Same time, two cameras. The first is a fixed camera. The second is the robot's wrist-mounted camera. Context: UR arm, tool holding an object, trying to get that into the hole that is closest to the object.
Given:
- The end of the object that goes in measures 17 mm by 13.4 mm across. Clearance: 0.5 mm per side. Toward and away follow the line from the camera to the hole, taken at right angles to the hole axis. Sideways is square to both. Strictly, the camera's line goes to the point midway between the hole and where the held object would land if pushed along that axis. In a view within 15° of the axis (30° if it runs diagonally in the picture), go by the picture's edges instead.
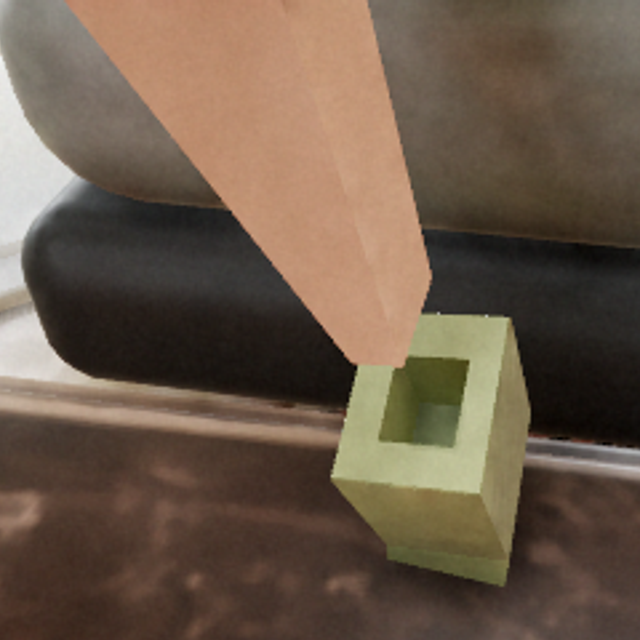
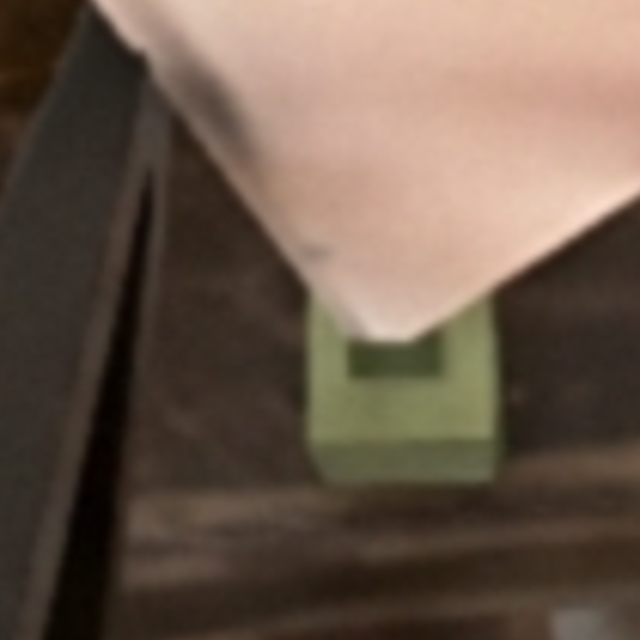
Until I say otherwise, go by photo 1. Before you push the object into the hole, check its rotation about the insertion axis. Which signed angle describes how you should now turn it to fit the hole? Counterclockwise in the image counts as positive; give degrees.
+3°

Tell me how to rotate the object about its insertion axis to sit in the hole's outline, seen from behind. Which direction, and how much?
Counterclockwise, 3 degrees

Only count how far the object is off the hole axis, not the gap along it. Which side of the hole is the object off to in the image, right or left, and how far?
Right, 0.8 mm

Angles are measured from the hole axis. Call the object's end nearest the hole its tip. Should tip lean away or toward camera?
away

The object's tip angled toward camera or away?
toward
